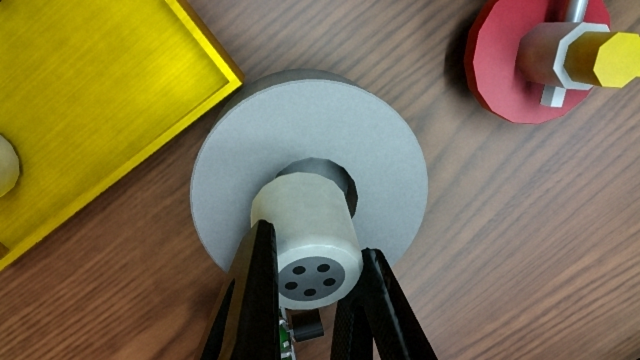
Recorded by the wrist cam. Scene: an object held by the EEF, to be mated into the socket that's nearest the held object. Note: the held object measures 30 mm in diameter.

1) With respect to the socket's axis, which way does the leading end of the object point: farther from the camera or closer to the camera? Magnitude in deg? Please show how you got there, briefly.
Leading end at [298, 205]
30 mm back along its center line: [310, 279]
If it were straight, that would be at [306, 251]
The difference has a component of 32.5 px farther from the camera
At about 3.29 px/mm, that's 32.5 / 3.29 = 9.9 mm
Its tail end leans asin(9.9 / 30) = 19° that way, so its leading end points closer to the camera
Final answer: Closer, 19°
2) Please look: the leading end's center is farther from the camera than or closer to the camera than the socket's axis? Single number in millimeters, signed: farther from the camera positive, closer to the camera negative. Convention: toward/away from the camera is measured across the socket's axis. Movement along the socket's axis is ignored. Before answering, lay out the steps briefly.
Leading end at [298, 205], socket at [312, 201]
Gap along the axis ≈ 11.0 mm
Pushed straight in, it lands at [295, 192]
Its miss has a component of 12.2 px closer to the camera
Scale that way ≈ 2.64 px/mm
Offset = 12.2 / 2.64 = 4.6 mm
Final answer: -4.6
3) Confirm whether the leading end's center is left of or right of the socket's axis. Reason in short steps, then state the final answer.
Leading end at [298, 205], socket at [312, 201]
Gap along the axis ≈ 11.0 mm
Pushed straight in, it lands at [295, 192]
Its miss has a component of 14.7 px left
Scale that way ≈ 2.87 px/mm
Offset = 14.7 / 2.87 = 5.1 mm
Final answer: Left
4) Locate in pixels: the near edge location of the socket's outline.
[303, 158]
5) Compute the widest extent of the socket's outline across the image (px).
92 px
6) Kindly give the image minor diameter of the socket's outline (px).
83 px
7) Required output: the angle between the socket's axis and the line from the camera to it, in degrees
23°
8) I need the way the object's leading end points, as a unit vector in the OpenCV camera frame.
[-0.15, -0.63, 0.77]
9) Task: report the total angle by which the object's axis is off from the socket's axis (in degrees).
19°
